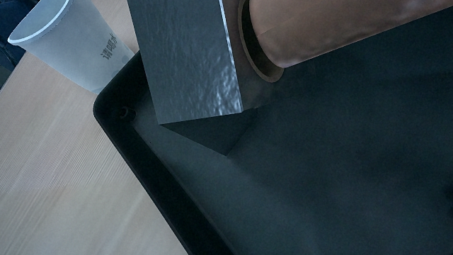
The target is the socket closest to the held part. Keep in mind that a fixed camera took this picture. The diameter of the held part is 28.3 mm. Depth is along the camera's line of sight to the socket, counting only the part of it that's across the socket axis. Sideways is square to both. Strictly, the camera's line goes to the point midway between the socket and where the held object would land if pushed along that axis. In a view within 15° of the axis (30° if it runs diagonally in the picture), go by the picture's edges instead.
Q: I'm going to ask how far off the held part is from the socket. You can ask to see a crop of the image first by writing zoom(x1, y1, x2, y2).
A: zoom(200, 0, 340, 140)
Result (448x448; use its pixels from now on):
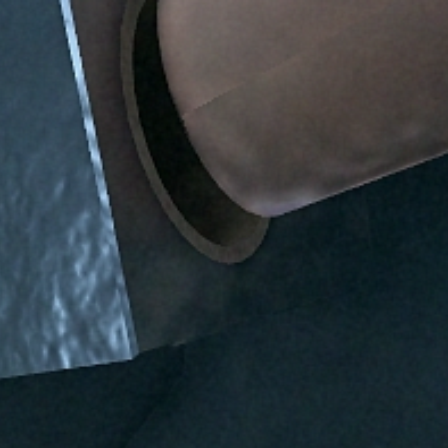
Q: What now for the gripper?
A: Tilt the held part's tail end 5° down in the image, pivoting on its leading end. Shift the held part 1.8 mm down in the image and 0.9 mm away from the camera. Then push it straight in.
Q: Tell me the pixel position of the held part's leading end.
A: (229, 94)
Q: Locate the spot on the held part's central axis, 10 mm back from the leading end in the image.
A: (317, 47)
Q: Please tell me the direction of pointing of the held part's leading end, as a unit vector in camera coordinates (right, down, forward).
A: [-0.73, 0.15, 0.66]
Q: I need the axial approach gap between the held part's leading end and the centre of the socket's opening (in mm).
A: 3.5 mm
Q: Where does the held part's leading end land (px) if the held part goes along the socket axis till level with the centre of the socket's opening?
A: (201, 105)
